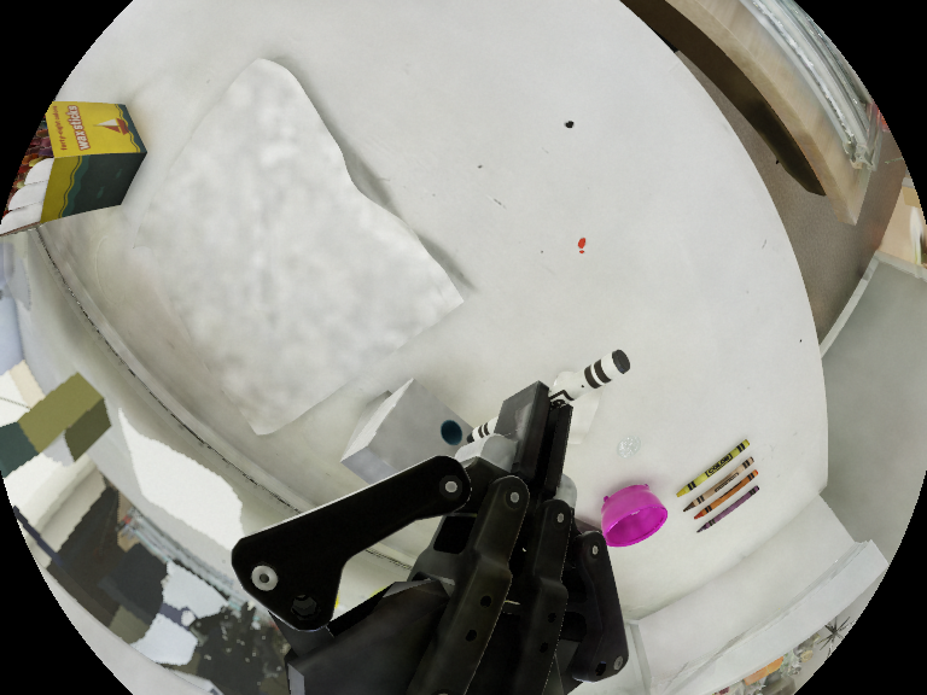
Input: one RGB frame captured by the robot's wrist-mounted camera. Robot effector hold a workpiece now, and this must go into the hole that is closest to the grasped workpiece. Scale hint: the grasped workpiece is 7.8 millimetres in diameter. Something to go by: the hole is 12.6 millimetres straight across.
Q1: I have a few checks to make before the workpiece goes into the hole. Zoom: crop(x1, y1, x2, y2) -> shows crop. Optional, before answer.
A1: crop(420, 390, 550, 520)
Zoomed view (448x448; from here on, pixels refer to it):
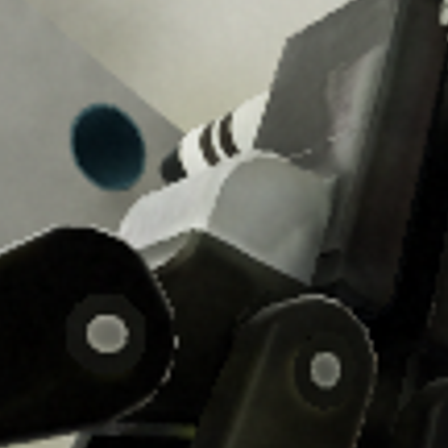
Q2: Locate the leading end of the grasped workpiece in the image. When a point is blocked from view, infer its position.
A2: [170, 172]
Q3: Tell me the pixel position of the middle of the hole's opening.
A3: [108, 147]
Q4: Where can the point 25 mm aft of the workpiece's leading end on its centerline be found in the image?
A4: [277, 121]
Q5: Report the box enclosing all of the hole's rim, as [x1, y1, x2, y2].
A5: [73, 107, 143, 187]
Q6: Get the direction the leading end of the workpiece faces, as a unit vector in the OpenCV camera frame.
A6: [-0.51, 0.46, 0.72]
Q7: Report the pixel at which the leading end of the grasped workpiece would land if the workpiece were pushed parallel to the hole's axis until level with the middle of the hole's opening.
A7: [127, 190]
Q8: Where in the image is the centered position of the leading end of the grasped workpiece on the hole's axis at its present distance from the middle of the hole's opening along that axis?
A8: [150, 127]
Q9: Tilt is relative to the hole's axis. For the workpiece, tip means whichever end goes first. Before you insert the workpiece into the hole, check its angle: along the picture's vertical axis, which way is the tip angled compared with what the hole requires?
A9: Down
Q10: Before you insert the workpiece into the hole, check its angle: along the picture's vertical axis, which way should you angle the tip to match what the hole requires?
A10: Up
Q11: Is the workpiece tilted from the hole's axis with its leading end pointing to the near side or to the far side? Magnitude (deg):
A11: 4.8 degrees to the far side
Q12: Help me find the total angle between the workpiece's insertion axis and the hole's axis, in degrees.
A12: 5.1
